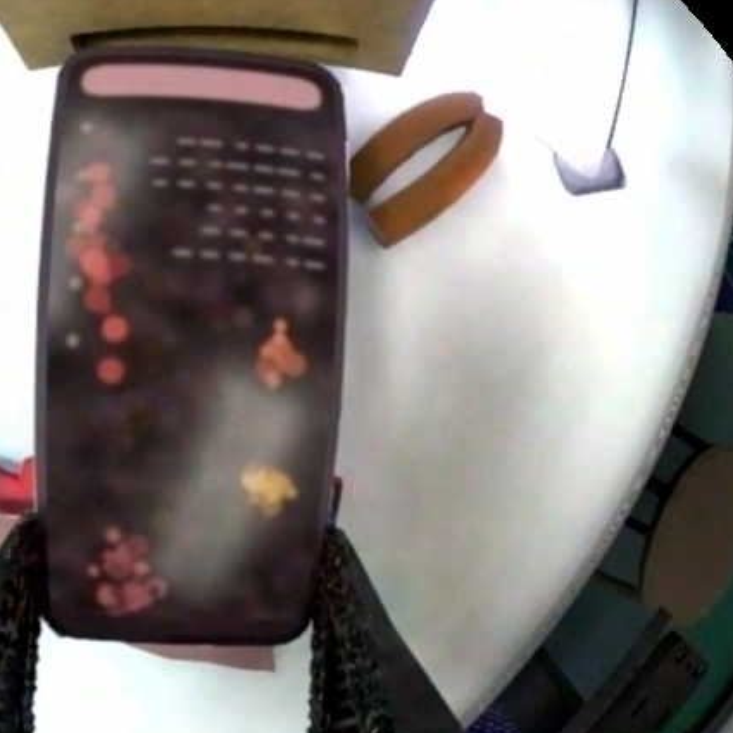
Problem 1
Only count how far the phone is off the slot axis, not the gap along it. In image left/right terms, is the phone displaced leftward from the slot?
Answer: Yes
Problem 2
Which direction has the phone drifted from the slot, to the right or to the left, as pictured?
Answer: It has drifted to the left.
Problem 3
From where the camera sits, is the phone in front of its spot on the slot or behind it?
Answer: behind
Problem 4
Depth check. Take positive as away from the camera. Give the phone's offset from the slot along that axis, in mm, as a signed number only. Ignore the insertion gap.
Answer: +3
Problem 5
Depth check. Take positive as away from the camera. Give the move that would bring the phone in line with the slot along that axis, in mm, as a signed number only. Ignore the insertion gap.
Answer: -3
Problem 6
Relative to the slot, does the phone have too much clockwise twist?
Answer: Yes.
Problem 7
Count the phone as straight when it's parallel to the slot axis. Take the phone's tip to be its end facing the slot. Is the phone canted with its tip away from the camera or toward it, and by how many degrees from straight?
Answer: Tip toward the camera, 7°
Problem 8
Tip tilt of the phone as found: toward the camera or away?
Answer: As found, the tip is tilted 7° toward the camera.
